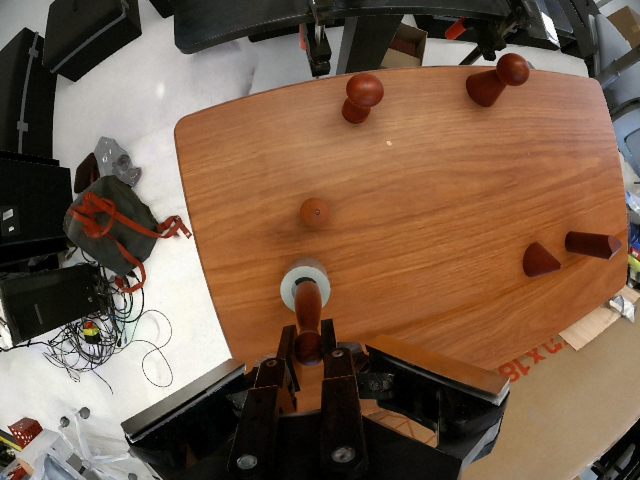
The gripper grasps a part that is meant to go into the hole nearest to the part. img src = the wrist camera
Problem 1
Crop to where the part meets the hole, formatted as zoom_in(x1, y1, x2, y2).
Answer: zoom_in(250, 250, 350, 350)
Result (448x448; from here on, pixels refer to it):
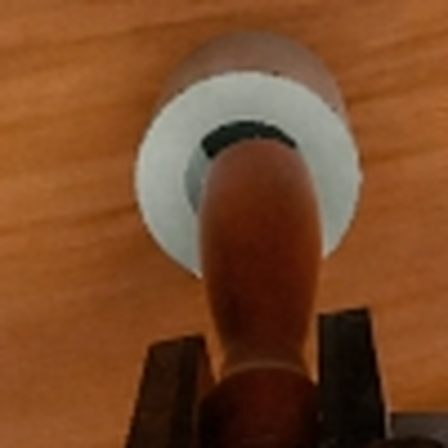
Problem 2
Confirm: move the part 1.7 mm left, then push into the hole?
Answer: No. Tilt the part's tail end 12.4° closer to the camera, pivoting on its leading end. Then make that move, and slide it straight in.
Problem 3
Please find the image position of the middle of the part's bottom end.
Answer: [258, 185]
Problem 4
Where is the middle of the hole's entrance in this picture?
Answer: [247, 181]
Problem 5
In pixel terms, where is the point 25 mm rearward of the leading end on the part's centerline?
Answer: [261, 269]
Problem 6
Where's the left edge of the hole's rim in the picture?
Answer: [184, 179]
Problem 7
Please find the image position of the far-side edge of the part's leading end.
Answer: [256, 233]
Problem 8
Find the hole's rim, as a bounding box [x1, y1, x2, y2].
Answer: [185, 121, 310, 240]
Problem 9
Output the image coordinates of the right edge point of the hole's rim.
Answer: [310, 184]
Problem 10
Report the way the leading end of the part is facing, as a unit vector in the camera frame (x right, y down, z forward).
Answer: [-0.06, -0.31, 0.95]
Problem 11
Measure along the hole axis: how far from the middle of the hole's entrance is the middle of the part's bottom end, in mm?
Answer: Unclear from this far: roughly 0 to 12 mm. A closer look would help.
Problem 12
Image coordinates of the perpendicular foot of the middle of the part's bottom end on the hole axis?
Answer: [247, 186]
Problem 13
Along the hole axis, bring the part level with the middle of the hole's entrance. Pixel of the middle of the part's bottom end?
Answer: [258, 181]
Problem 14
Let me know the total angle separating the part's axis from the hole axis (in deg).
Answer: 12.6
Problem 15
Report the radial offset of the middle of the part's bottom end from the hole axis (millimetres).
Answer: 1.7
